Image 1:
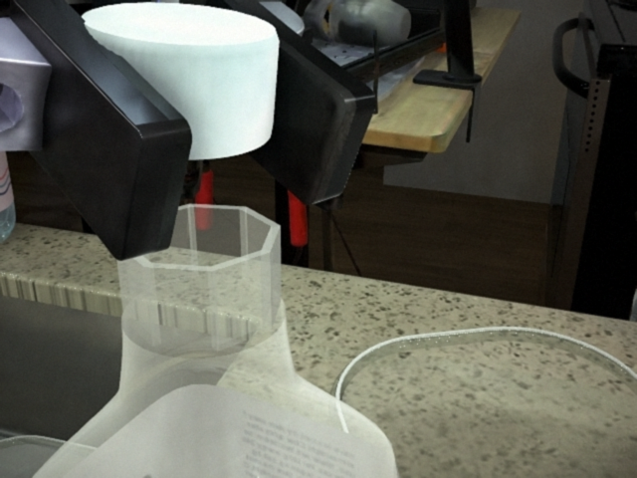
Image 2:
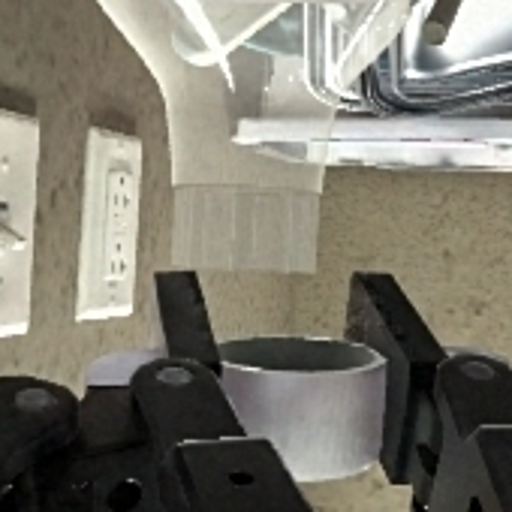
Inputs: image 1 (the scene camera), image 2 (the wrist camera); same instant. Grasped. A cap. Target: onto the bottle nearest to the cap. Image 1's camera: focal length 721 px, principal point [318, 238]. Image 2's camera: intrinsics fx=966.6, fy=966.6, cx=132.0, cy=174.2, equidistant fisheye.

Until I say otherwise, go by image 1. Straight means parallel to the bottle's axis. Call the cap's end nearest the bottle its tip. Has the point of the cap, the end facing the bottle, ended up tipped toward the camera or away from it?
Away from it
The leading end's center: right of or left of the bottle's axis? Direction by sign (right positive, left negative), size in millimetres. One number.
-2.0
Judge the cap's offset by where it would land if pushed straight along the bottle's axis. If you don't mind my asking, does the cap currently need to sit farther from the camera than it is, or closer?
closer
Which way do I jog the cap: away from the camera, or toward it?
toward
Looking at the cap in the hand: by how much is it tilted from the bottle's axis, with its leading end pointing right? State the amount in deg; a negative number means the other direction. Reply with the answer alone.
-4.5
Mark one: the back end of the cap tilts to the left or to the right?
right
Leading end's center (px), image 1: [179, 125]
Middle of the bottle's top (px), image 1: [200, 234]
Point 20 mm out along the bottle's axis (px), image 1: [191, 105]
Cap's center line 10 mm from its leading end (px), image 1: [180, 64]
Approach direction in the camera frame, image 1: [-0.01, 0.90, 0.43]
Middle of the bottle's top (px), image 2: [242, 269]
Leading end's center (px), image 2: [293, 353]
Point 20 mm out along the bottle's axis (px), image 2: [234, 383]
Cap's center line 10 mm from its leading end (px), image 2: [289, 413]
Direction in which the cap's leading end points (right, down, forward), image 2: [0.03, -1.00, -0.02]
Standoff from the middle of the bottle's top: 12.7 mm
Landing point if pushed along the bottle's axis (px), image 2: [298, 274]
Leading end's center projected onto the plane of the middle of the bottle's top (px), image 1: [184, 197]
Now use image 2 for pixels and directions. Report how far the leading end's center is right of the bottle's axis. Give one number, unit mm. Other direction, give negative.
9.3
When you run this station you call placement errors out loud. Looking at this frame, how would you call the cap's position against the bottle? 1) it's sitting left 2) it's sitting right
2
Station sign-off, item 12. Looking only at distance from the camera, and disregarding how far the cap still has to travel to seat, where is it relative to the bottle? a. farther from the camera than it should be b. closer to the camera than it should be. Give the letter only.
b
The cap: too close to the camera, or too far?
Too close
